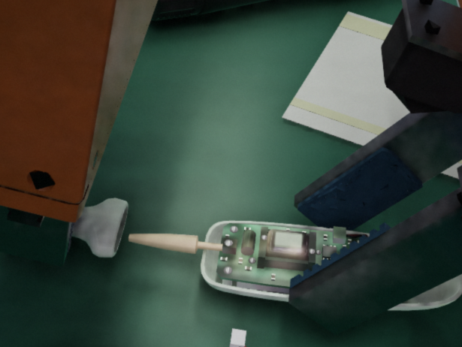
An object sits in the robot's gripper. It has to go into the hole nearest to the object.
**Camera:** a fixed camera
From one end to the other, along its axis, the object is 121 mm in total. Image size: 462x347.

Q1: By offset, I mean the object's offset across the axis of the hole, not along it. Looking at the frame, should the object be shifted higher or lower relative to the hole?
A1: Higher

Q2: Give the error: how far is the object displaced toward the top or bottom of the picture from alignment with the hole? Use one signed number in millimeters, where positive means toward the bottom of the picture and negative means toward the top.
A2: +2.7 mm

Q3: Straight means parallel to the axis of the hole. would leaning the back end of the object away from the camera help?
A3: yes

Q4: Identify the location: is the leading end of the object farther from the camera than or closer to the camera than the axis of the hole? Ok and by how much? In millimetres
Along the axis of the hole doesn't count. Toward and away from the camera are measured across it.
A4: Unclear from this view: somewhere between 10.0 mm closer and 1.0 mm farther. A closer look or another angle would help.

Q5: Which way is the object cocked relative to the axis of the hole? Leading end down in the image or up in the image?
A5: Down

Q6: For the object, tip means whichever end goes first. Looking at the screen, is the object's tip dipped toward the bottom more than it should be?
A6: Yes

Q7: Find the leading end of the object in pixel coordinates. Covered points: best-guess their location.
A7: (129, 237)

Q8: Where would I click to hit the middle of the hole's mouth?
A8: (120, 228)

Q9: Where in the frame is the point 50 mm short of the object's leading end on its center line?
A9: (266, 252)

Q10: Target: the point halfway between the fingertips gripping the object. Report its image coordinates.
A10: (315, 260)

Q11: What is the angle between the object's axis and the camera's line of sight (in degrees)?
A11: 79°

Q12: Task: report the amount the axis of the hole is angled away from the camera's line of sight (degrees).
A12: 82°

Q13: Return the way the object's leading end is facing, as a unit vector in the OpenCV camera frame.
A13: [-0.99, -0.10, 0.03]

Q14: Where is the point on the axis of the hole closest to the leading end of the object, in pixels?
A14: (132, 230)

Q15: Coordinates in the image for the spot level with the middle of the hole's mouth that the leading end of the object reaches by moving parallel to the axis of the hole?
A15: (117, 235)

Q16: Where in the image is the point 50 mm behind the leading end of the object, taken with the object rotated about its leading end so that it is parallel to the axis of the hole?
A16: (265, 259)
